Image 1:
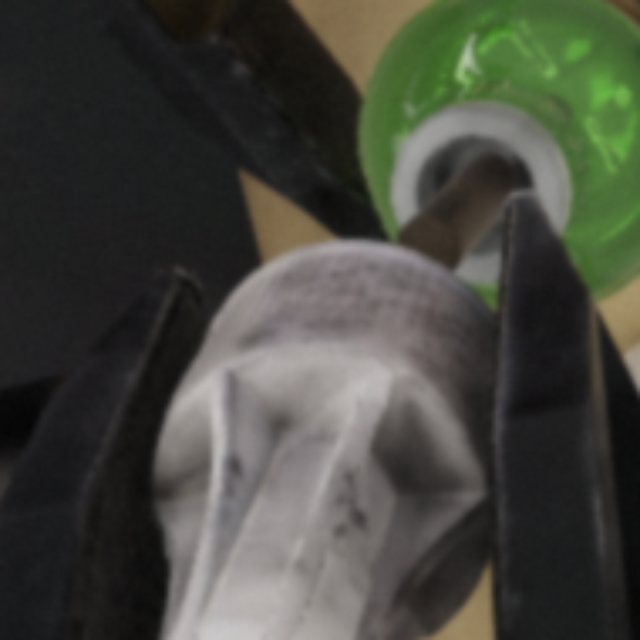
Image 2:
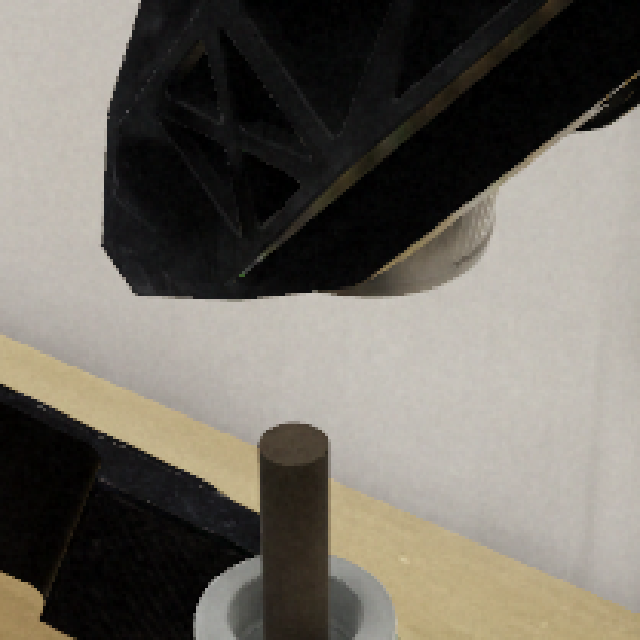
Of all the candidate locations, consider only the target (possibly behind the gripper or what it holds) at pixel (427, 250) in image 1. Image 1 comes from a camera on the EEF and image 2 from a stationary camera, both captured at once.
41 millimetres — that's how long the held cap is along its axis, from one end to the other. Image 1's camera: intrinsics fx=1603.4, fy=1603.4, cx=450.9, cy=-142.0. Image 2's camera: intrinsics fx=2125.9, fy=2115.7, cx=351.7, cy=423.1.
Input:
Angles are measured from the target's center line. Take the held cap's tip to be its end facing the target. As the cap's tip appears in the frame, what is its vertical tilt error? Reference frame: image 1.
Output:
Tip tilted up
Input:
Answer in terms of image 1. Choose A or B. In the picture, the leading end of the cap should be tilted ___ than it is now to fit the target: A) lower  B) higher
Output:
A
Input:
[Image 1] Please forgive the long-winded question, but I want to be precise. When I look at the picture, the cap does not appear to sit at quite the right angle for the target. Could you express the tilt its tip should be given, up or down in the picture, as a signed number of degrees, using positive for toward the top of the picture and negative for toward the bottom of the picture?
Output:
-7°
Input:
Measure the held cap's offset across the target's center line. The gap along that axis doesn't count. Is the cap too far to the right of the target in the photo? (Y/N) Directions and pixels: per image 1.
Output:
Y
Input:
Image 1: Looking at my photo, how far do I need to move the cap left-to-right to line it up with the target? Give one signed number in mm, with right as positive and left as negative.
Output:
-1.5 mm
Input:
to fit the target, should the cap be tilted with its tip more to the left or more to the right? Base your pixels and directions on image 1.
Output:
right
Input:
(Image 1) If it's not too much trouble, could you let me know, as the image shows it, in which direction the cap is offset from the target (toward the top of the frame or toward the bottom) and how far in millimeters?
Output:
Toward the bottom of the frame, 4.5 mm
